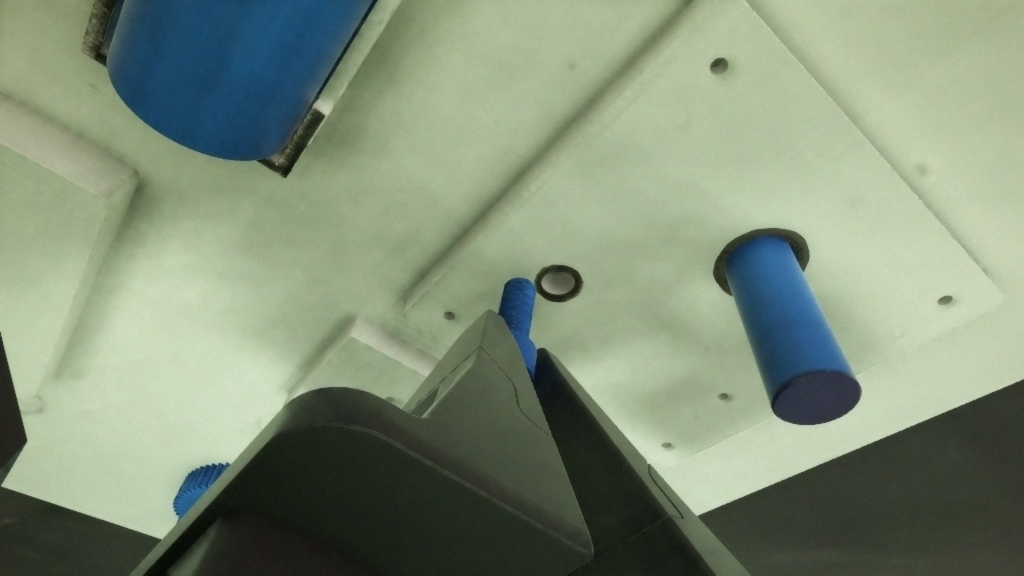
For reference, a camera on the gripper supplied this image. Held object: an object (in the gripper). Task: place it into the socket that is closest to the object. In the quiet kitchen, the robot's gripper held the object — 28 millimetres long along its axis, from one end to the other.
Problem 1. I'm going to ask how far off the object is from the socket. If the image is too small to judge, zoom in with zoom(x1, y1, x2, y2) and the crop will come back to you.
zoom(420, 200, 590, 370)
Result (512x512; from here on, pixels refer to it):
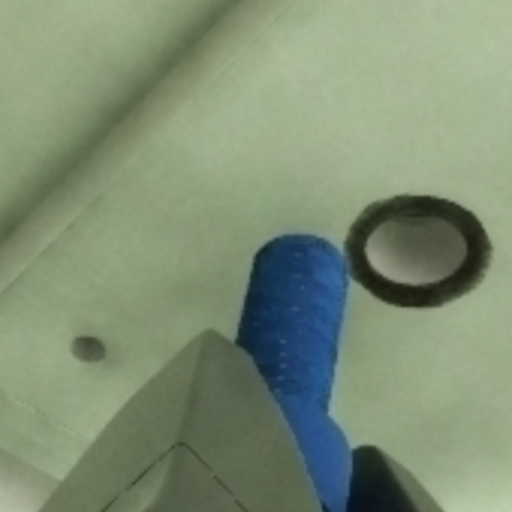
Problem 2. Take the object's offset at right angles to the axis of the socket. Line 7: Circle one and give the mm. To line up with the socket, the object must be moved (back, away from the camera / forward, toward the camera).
Back, away from the camera, 4.4 mm
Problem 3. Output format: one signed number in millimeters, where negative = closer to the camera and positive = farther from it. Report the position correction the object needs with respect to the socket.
4.4
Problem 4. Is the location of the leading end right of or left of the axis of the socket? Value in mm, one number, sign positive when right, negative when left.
-9.5
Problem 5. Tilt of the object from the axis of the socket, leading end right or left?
Right
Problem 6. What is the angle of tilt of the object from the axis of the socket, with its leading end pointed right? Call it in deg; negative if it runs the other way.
4.2
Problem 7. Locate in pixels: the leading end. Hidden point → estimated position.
[300, 271]
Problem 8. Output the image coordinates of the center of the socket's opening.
[416, 252]
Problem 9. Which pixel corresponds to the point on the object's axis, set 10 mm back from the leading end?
[285, 355]
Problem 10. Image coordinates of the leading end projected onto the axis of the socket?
[416, 314]
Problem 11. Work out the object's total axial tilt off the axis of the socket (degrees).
4.4
